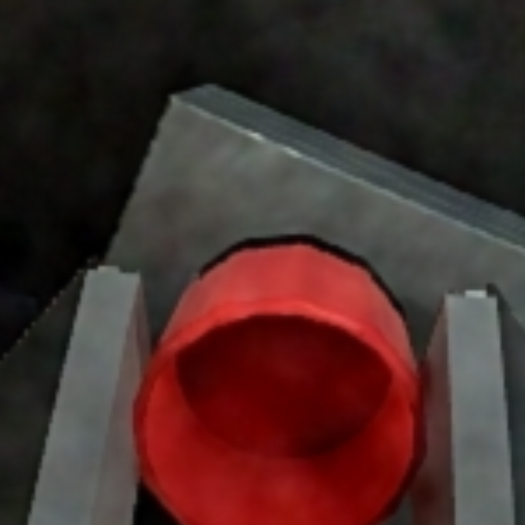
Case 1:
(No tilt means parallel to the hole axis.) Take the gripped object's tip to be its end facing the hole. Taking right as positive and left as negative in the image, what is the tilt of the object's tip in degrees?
-3.9°
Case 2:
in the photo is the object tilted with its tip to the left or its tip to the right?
left
